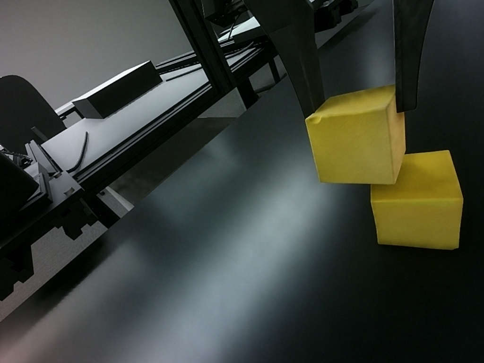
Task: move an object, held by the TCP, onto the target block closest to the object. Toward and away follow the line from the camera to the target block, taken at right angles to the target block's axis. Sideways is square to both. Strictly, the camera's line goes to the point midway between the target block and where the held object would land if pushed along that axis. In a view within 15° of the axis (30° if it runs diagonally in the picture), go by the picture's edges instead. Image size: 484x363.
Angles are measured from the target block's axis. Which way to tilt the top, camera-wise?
Toward the camera.

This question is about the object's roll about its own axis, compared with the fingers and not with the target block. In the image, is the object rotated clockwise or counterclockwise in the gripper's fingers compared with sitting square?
clockwise

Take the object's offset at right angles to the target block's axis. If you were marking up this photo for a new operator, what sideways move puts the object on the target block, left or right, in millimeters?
Right, 20.2 mm

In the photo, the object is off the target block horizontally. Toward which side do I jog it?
The right side

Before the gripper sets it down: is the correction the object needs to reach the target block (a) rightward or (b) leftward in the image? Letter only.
a

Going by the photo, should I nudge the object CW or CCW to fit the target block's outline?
Nudge it 9° CCW.

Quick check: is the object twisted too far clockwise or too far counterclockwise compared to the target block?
clockwise

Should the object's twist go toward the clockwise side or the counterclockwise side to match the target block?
counterclockwise
